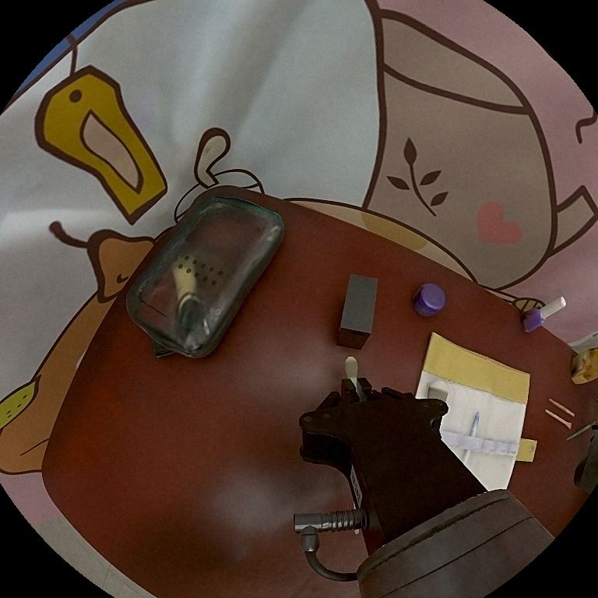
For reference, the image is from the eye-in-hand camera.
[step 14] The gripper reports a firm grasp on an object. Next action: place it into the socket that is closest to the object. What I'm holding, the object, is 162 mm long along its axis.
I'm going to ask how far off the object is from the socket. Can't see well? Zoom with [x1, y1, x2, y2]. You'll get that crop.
[310, 290, 410, 390]
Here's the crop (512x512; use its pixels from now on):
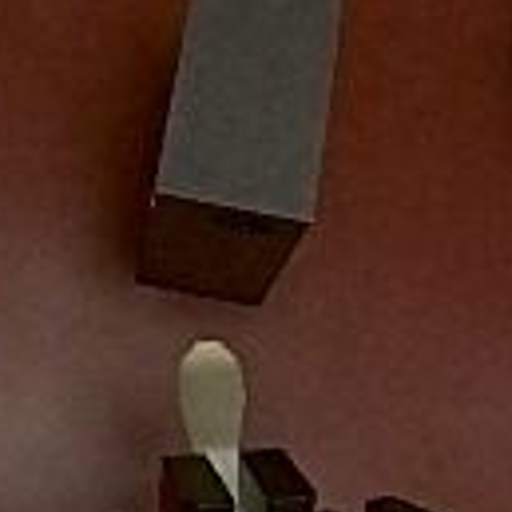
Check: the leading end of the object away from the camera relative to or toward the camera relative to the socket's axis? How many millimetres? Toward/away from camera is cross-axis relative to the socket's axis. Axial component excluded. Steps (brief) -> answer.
Leading end at [207, 343], socket at [240, 223]
Gap along the axis ≈ 20.3 mm
Pushed straight in, it lands at [228, 228]
Its miss has a component of 7.5 px away from the camera
Scale that way ≈ 1.92 px/mm
Offset = 7.5 / 1.92 = 3.9 mm
Final answer: 3.9 mm away
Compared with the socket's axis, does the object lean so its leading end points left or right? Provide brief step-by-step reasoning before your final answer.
Leading end at [207, 343]
20 mm back along its center line: [216, 464]
If it were straight, that would be at [182, 461]
The difference has a component of 33.8 px right
At about 6.18 px/mm, that's 33.8 / 6.18 = 5.5 mm
Its back end leans asin(5.5 / 20) = 16° that way, so its leading end points left
Final answer: left
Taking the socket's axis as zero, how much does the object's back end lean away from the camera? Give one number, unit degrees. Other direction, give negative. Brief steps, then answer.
If it were straight, the object would be seen about 77° from end-on
It's seen about 81° from end-on
Its back end leans 81 - 77 = 4° away from the camera, so its leading end points toward the camera
Final answer: +4
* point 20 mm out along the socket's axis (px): [218, 338]
